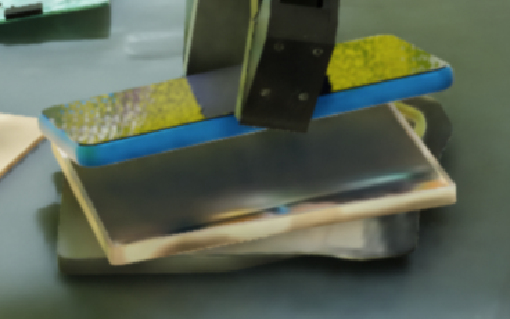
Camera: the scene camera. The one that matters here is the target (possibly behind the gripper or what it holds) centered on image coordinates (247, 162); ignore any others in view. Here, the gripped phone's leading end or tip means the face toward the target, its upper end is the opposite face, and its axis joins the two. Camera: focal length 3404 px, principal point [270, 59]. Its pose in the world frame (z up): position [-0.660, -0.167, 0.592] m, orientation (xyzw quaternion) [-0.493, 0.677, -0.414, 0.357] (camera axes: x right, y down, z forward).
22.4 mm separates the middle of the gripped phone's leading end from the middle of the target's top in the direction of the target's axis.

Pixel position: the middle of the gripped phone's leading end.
[244, 110]
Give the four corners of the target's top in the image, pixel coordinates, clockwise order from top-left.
[55, 137], [368, 80], [450, 188], [114, 251]
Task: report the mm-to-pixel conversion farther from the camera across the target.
1.1
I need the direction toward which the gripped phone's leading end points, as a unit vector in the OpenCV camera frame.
[0.16, 0.96, 0.22]
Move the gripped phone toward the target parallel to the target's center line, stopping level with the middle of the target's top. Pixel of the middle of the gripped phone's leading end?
[249, 163]
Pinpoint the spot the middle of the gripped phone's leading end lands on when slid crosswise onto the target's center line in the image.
[243, 108]
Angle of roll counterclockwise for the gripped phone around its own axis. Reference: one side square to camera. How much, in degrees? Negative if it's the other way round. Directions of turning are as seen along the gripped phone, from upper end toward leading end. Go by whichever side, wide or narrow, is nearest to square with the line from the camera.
12.3
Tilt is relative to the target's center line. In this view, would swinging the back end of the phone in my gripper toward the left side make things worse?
Yes
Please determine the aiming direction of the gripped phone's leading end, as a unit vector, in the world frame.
[-0.21, -0.03, -0.98]
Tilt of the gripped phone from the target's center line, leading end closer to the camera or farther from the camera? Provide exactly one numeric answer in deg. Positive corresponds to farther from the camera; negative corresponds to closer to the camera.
-11.3
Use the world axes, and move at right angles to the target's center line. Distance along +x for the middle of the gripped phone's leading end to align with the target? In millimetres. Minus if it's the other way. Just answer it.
1.5
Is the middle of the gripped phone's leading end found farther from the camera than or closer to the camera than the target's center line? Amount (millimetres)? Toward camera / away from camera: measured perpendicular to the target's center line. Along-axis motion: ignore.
closer, 1.4 mm
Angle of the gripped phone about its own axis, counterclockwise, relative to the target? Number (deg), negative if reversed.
1.1
